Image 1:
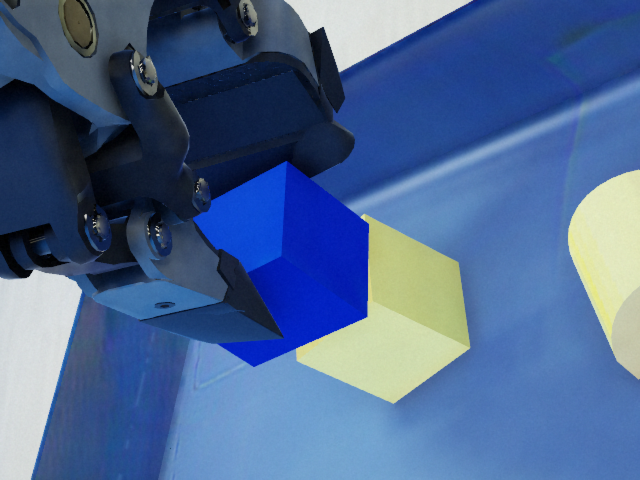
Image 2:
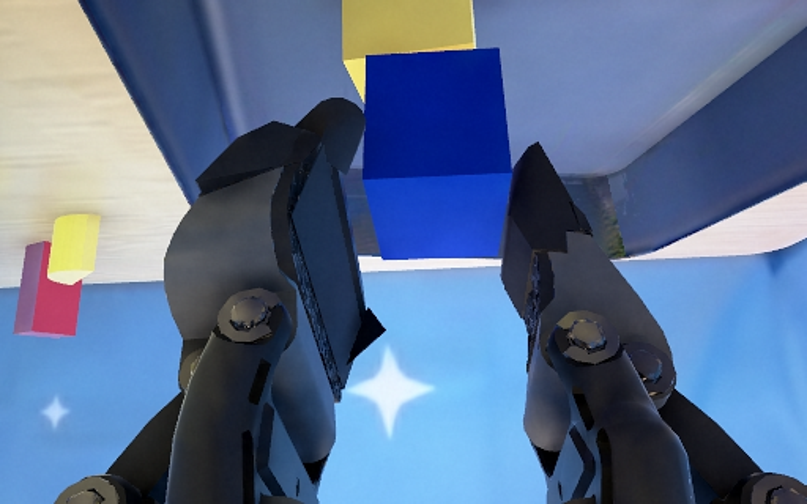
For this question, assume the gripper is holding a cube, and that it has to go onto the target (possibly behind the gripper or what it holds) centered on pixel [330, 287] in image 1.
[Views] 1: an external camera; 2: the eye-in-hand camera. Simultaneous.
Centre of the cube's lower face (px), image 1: (311, 295)
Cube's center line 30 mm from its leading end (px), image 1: (226, 236)
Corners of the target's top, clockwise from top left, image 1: (291, 274), (364, 213), (372, 301), (295, 361)
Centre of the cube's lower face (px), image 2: (434, 108)
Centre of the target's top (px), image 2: (418, 88)
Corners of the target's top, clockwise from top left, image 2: (342, 60), (474, 42), (482, 111), (373, 123)
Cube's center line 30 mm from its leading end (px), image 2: (438, 222)
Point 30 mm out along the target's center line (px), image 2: (422, 211)
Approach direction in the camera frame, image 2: [-0.03, -0.96, 0.27]
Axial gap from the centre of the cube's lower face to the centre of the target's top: 4.2 mm
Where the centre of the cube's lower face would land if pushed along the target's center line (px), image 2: (433, 91)
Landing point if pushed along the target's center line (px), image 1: (324, 302)
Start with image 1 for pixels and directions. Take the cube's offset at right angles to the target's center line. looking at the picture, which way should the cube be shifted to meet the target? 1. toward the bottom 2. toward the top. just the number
2
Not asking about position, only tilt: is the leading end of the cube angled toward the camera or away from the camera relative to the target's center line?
Away
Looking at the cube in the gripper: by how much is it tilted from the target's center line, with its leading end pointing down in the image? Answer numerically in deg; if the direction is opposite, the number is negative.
+7
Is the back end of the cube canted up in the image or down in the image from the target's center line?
Up
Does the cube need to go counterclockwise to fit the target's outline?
Yes
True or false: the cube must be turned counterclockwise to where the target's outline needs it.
True
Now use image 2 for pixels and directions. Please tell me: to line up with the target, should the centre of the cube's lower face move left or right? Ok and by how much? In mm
Left, 3.5 mm
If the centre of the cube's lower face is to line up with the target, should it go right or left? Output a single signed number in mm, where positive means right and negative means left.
-3.5
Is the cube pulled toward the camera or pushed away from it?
pushed
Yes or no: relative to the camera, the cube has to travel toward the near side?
Yes
